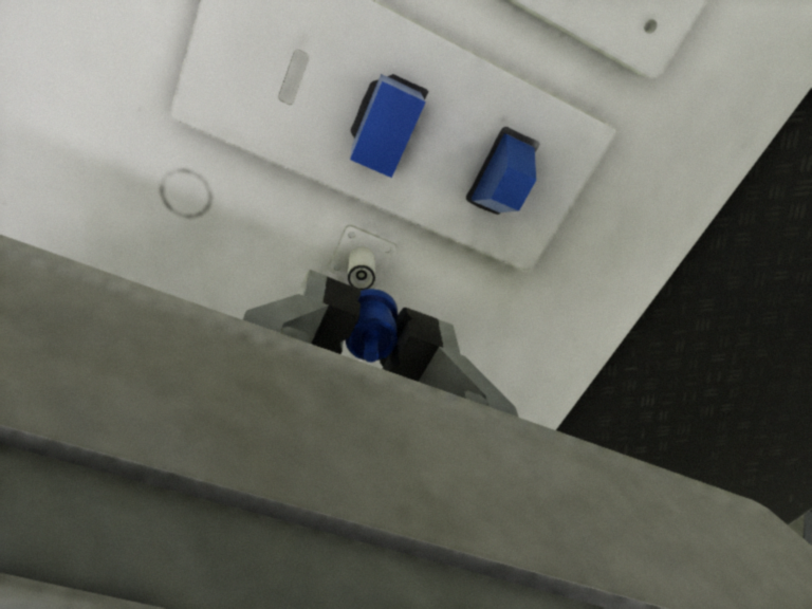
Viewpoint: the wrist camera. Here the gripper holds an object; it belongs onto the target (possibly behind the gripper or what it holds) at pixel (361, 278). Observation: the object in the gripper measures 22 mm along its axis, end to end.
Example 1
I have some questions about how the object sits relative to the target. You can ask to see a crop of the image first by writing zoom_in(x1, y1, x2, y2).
zoom_in(290, 260, 420, 390)
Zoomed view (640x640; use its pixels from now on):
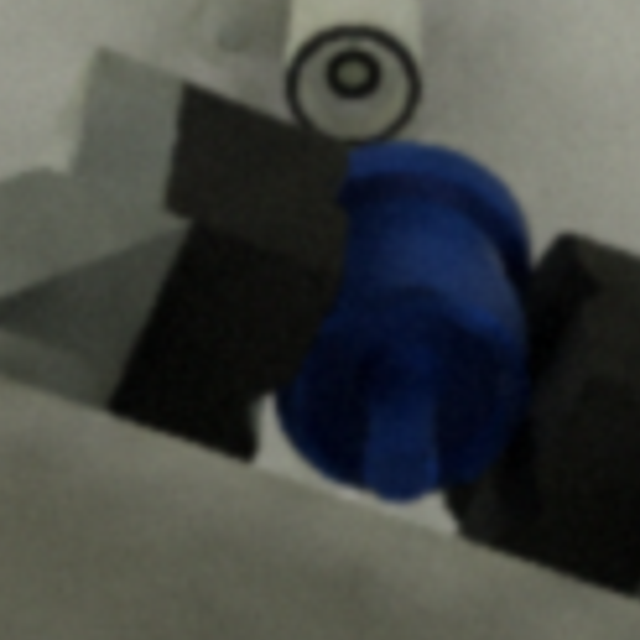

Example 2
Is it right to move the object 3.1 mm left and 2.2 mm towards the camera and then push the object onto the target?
Not yet. Tilt the object's tail end 2 degrees towards the camera, pivoting on its leading end. Then make that move, and guide it straight on.

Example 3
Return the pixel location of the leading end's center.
(403, 249)

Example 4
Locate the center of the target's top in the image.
(353, 89)

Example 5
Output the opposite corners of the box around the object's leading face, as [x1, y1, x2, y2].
[275, 137, 531, 356]

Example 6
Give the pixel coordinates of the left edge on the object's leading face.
(274, 247)

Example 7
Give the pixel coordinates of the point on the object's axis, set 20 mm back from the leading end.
(400, 453)

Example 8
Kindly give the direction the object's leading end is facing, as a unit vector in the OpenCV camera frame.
[-0.04, -0.51, 0.86]

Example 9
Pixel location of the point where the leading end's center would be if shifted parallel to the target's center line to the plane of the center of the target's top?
(402, 121)
